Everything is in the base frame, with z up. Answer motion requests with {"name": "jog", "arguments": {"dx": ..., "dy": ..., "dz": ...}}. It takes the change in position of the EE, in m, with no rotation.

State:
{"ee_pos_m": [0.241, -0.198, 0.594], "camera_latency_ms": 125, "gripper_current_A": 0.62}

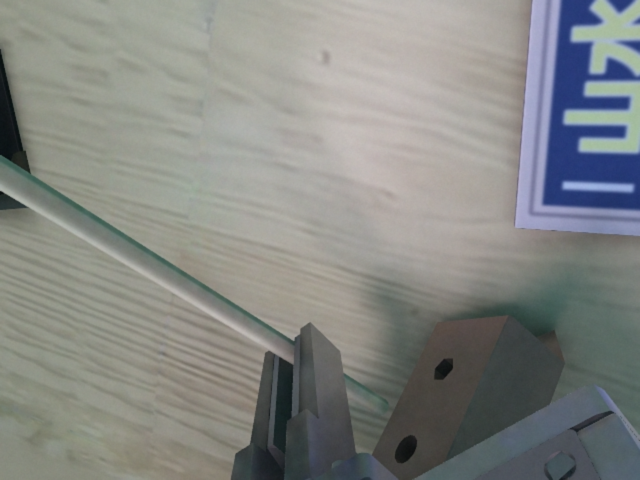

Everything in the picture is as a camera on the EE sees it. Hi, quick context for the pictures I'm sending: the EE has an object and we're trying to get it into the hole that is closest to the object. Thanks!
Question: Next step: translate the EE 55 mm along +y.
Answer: {"name": "jog", "arguments": {"dx": 0.000, "dy": 0.055, "dz": 0.000}}
